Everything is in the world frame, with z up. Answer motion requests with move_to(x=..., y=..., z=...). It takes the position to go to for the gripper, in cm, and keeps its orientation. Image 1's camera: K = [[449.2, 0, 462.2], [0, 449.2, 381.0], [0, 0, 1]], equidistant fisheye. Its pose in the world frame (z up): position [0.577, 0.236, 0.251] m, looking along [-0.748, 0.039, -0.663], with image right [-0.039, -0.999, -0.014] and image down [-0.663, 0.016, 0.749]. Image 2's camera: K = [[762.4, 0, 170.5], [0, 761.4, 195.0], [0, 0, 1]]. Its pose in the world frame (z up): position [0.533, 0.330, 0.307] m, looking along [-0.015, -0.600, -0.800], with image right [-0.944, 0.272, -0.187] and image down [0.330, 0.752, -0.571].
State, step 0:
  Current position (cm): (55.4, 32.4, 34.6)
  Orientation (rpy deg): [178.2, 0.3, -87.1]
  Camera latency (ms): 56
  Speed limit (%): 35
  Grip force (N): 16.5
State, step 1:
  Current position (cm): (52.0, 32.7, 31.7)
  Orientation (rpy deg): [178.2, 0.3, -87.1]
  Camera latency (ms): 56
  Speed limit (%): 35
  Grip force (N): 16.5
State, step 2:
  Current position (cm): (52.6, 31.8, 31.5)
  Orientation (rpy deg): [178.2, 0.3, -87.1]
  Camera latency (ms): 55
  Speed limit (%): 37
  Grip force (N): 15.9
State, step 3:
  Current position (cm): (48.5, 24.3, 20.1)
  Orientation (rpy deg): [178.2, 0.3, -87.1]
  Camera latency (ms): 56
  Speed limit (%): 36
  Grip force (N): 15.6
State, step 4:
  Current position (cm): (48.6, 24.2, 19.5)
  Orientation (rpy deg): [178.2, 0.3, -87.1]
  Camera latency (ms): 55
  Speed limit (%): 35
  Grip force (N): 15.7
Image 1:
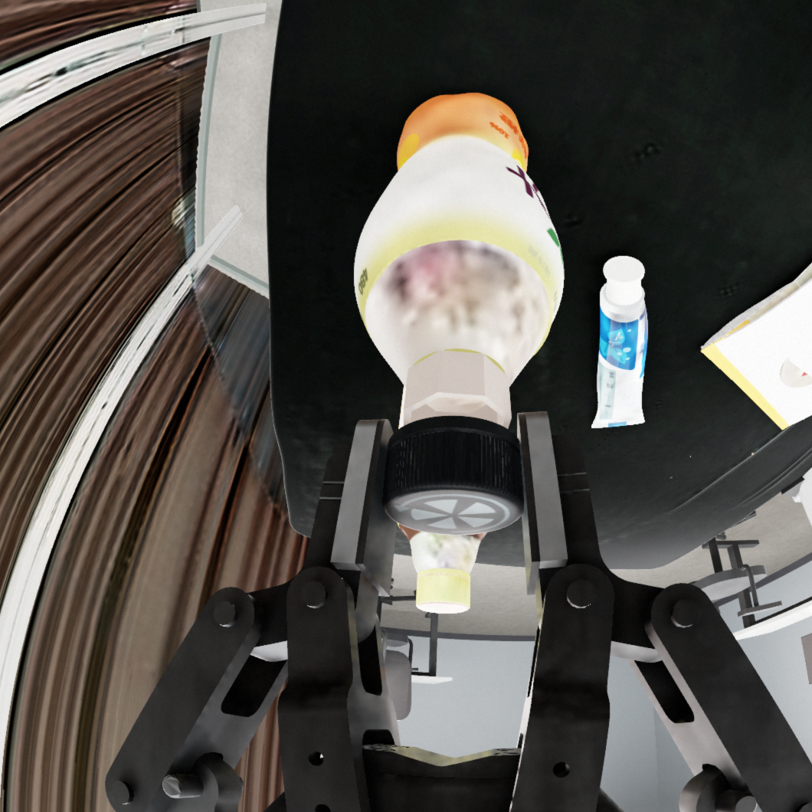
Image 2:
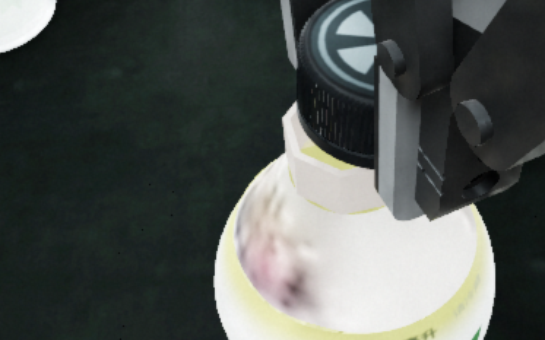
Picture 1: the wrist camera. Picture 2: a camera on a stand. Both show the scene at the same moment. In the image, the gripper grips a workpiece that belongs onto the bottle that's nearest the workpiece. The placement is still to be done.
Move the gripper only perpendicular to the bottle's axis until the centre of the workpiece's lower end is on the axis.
move_to(x=49.2, y=24.1, z=19.5)
